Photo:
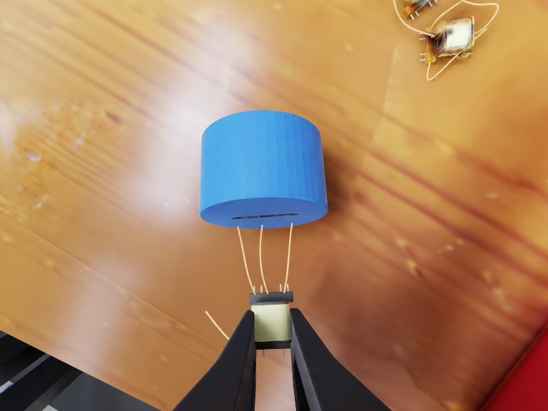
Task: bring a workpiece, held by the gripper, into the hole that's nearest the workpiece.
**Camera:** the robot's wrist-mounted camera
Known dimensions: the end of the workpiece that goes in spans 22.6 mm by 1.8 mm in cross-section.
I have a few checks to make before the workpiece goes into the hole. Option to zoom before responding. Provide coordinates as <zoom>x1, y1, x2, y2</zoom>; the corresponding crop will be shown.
<zoom>170, 191, 390, 411</zoom>
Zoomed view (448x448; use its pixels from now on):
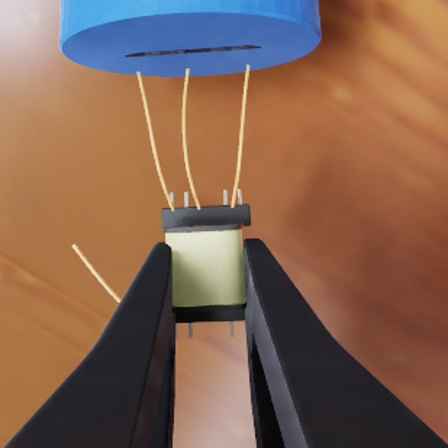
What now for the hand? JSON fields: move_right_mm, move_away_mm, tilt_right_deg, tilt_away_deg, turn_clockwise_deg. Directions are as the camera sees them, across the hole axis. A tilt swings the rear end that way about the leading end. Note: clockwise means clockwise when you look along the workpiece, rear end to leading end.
{"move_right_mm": -0.2, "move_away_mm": 0.3, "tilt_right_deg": 0, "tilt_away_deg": 1, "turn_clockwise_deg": -2}
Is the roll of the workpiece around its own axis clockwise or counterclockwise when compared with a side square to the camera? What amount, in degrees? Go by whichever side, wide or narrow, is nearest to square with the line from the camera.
Counterclockwise, 6 degrees
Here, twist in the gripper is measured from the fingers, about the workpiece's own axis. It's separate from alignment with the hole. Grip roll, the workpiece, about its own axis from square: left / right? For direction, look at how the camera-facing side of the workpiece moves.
Left
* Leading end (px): [193, 68]
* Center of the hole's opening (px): [191, 51]
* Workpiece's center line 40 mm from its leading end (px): [200, 288]
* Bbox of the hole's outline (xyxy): [135, 46, 249, 55]
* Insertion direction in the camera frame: [-0.04, -0.96, 0.28]
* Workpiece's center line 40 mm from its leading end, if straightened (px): [200, 287]
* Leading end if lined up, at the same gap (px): [192, 68]
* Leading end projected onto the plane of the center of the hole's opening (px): [192, 50]
